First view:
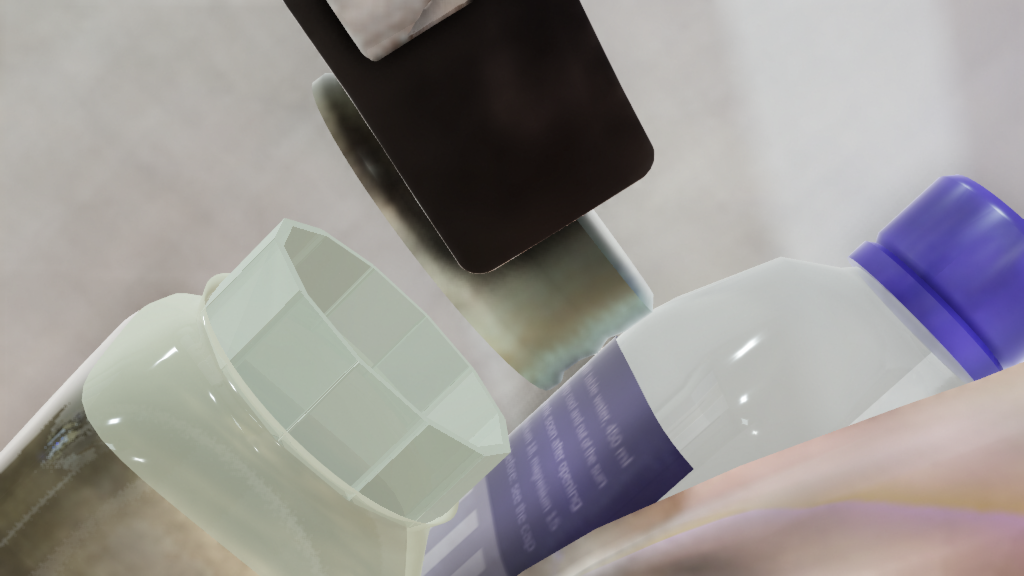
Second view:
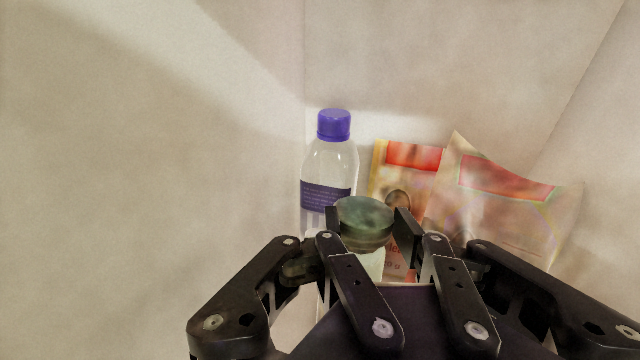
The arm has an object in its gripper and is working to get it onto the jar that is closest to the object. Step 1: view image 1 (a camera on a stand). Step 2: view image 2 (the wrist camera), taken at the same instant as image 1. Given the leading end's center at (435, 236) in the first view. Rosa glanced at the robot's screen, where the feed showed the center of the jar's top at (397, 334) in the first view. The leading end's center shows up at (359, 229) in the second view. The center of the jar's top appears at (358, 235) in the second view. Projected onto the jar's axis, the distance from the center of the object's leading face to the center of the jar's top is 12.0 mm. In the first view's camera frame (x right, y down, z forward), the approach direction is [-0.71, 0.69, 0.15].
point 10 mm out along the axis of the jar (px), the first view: (455, 277)
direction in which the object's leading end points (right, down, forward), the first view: [-0.80, 0.59, 0.12]
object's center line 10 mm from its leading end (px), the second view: (361, 217)
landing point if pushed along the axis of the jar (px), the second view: (357, 241)
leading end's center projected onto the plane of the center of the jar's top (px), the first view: (365, 306)

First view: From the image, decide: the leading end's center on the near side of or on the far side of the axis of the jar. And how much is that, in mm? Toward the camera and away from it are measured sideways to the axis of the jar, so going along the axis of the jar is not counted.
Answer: 1.5 mm to the near side

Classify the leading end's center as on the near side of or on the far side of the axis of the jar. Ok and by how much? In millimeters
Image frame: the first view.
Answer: 1.5 mm to the near side

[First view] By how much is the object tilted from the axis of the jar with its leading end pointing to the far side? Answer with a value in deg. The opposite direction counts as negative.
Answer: -1.5

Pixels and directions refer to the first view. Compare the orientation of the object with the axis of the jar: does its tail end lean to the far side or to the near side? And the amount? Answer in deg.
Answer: 1.5 degrees to the far side

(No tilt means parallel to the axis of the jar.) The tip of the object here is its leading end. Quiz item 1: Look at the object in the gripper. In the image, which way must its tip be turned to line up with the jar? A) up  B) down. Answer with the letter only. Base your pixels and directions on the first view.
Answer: B

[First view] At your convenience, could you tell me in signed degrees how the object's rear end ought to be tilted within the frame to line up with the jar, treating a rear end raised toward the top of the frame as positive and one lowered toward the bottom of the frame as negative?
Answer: +7.5°
